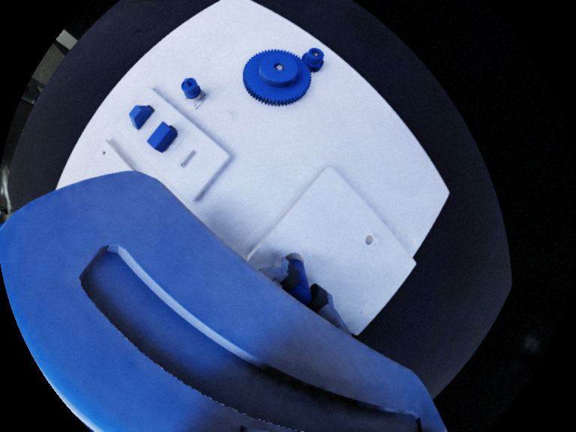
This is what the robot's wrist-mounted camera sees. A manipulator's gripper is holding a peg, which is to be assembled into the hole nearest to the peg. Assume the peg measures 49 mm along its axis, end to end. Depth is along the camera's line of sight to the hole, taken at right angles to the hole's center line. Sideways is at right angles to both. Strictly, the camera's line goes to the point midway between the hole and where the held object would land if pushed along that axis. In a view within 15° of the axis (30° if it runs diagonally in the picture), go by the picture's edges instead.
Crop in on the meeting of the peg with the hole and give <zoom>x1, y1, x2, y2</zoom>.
<zoom>260, 210, 360, 310</zoom>
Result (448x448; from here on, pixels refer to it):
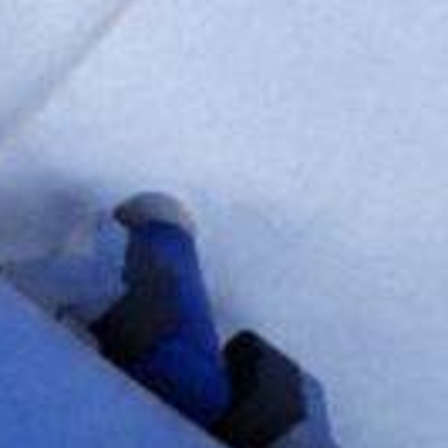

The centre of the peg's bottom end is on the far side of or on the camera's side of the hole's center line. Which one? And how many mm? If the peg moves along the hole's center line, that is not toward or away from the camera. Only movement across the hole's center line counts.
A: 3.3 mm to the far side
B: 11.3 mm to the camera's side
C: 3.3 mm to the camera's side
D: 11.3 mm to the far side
A

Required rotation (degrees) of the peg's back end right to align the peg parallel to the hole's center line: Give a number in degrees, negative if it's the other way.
8.5

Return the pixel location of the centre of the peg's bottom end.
(154,258)

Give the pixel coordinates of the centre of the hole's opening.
(150,235)

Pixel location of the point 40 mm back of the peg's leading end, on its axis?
(168,363)

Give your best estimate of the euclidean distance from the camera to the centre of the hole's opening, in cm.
16.9 cm

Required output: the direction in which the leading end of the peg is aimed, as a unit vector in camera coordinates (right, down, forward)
[-0.02, -0.13, 0.99]

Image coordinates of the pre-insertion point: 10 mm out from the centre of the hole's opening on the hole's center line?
(162,254)

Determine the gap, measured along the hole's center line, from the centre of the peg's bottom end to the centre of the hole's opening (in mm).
2.6 mm

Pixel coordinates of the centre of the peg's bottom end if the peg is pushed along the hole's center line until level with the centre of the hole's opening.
(152,254)
